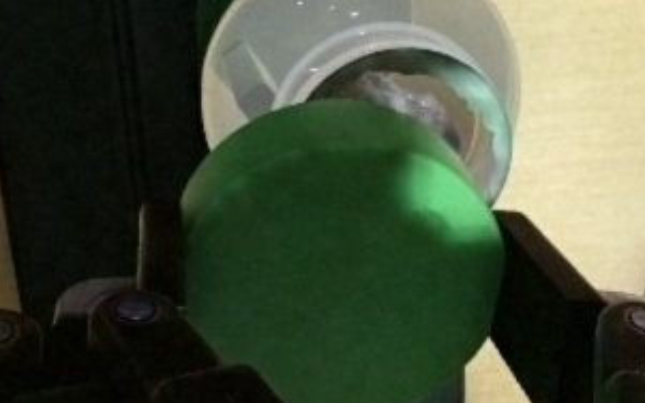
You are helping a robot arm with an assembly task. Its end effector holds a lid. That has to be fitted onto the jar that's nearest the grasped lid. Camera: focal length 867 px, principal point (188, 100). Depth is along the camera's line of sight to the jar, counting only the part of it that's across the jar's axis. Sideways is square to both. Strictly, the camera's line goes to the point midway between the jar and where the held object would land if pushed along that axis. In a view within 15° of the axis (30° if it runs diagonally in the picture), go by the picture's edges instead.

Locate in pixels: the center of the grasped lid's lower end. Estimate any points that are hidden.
(325, 239)
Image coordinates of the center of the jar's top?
(399, 159)
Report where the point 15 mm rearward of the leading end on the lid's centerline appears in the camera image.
(338, 282)
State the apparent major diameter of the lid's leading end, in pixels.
307 px
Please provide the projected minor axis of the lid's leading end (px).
262 px
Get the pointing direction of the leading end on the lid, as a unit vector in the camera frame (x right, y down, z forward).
[-0.01, -0.38, 0.93]
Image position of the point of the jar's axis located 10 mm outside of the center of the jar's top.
(411, 177)
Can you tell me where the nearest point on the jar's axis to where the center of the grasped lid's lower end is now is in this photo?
(420, 190)
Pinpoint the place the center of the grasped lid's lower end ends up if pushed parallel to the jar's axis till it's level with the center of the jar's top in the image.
(313, 204)
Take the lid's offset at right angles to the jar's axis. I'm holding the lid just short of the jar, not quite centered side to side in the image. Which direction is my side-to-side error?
Leftward.
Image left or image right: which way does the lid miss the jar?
Image left
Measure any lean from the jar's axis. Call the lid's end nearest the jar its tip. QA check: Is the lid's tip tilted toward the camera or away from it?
The tip is tilted 4° toward the camera.
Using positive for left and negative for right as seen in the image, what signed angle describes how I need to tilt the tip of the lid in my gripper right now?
2°
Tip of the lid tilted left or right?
Right
